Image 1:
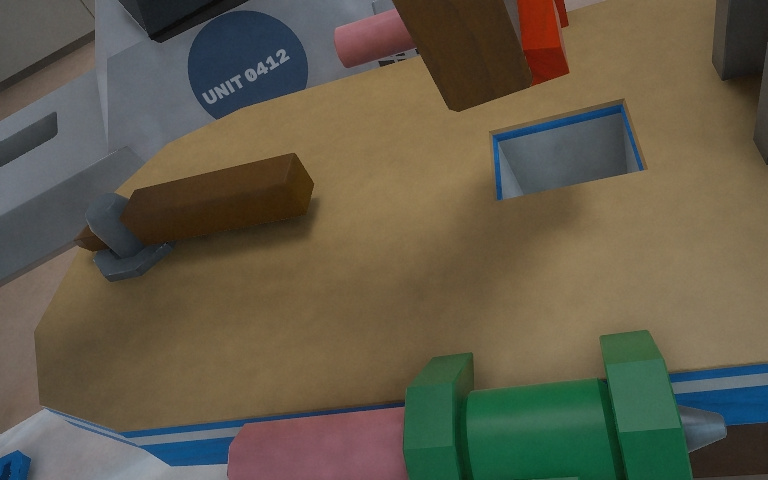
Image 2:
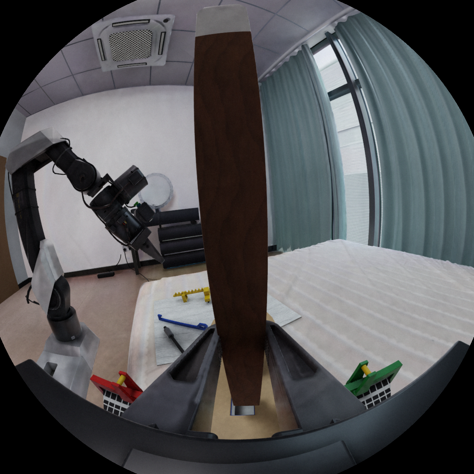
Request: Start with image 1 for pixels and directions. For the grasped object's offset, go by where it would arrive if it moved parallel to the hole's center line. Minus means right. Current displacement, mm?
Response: 6.6 mm
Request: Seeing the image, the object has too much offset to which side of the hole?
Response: The left
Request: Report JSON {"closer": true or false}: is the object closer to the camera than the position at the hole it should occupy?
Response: {"closer": true}
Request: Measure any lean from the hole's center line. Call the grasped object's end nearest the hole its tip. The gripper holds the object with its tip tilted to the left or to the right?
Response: The tip is tilted to the right.
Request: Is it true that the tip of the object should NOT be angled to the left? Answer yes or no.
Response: no
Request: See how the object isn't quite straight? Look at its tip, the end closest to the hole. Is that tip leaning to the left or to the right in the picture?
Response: Right
